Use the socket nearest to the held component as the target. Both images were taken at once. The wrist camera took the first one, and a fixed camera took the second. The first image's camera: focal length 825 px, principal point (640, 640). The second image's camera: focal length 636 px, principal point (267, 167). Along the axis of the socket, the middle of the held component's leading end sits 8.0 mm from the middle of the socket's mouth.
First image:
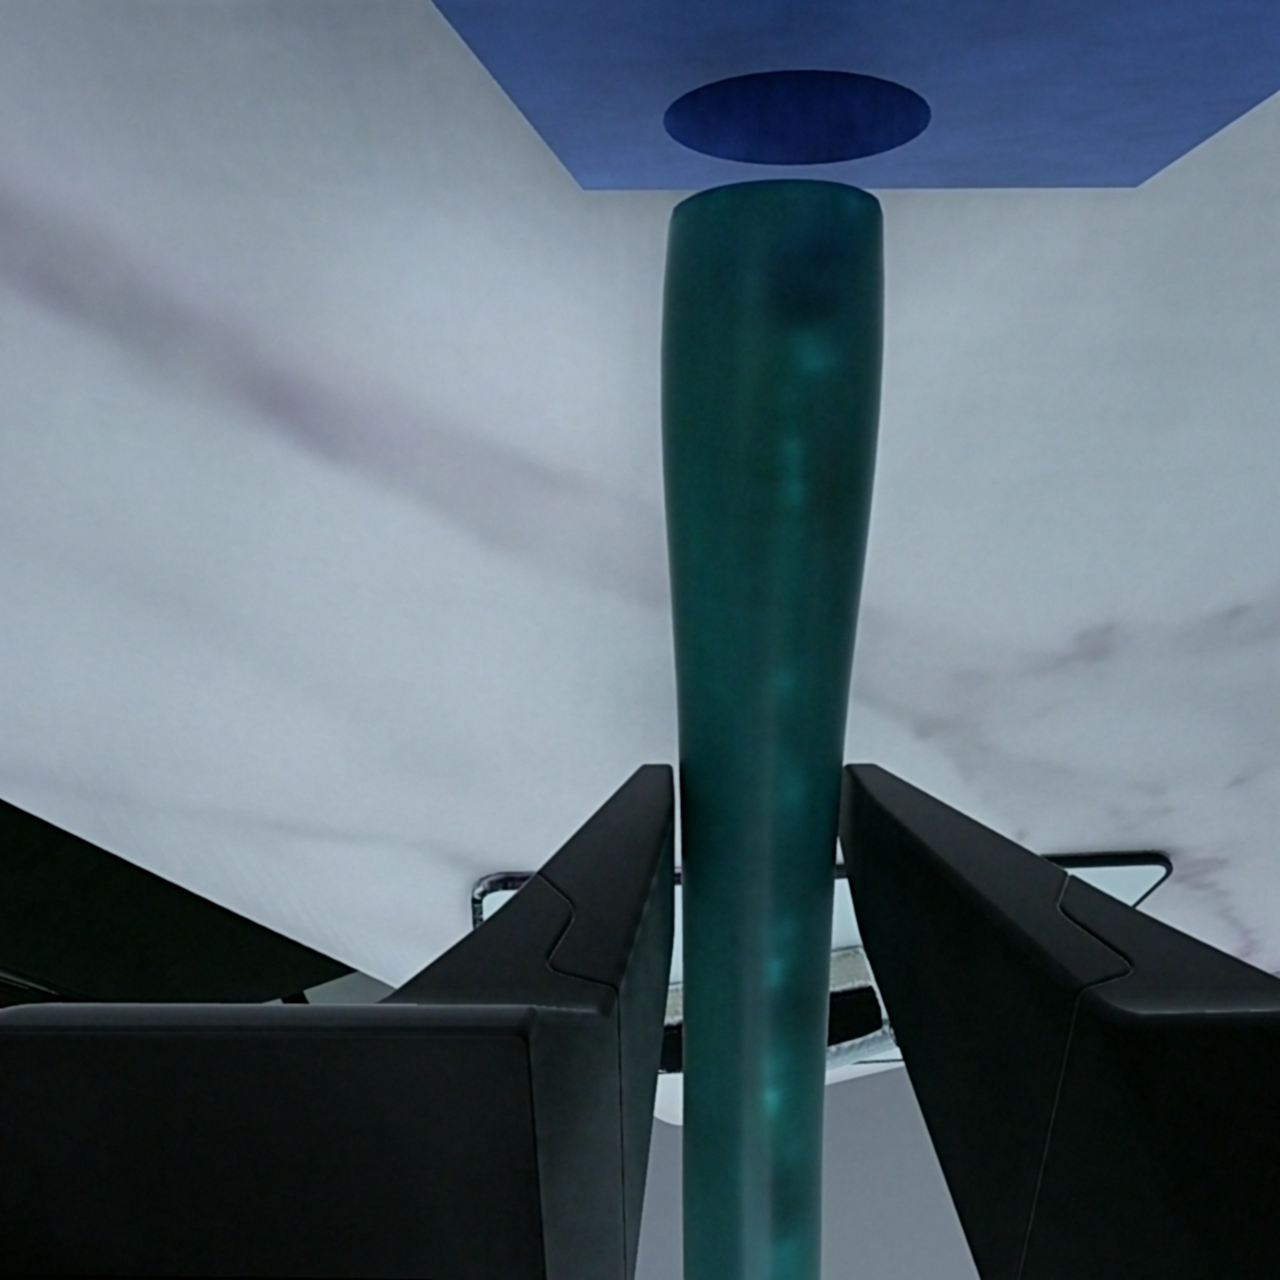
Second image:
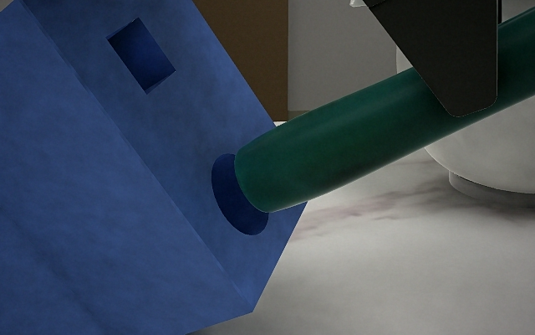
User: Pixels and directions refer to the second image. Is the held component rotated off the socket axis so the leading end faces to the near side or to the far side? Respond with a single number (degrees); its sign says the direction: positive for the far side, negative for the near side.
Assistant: -3

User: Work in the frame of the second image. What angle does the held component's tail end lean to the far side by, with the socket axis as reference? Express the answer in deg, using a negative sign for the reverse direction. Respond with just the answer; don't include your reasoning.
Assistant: +3

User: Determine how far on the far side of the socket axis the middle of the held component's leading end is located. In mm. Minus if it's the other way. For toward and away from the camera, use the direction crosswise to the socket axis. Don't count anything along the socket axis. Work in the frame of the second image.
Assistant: -2

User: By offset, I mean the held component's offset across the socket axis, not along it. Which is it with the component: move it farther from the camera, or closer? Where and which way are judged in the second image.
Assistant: Move it farther from the camera, 2 mm.

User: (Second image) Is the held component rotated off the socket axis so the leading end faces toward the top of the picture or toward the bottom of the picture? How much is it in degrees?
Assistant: Down, 1°

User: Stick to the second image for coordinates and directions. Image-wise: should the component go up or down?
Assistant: Down

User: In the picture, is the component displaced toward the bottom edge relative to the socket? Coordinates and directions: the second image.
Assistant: No

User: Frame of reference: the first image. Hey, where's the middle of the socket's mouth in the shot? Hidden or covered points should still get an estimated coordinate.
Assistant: (794, 124)

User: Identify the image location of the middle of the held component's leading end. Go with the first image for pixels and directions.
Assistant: (773, 203)

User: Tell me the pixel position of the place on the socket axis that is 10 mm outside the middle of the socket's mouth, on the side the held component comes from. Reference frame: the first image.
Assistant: (786, 229)

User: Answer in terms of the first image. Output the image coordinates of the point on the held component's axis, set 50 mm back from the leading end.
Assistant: (764, 663)

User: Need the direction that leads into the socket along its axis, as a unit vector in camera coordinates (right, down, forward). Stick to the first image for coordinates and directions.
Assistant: [0.04, -0.97, -0.25]

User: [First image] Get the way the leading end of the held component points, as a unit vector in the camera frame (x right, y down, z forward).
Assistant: [-0.02, -0.97, -0.25]

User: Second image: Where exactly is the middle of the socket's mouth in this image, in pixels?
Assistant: (241, 193)

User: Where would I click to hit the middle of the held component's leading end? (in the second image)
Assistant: (254, 180)

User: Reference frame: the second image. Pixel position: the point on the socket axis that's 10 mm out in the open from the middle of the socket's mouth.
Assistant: (265, 182)

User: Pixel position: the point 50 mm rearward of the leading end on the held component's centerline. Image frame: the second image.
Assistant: (400, 110)

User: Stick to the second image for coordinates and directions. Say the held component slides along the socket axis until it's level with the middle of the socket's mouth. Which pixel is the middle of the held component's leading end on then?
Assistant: (235, 189)

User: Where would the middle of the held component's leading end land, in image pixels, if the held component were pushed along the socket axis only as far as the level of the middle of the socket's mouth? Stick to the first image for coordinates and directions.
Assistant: (779, 116)
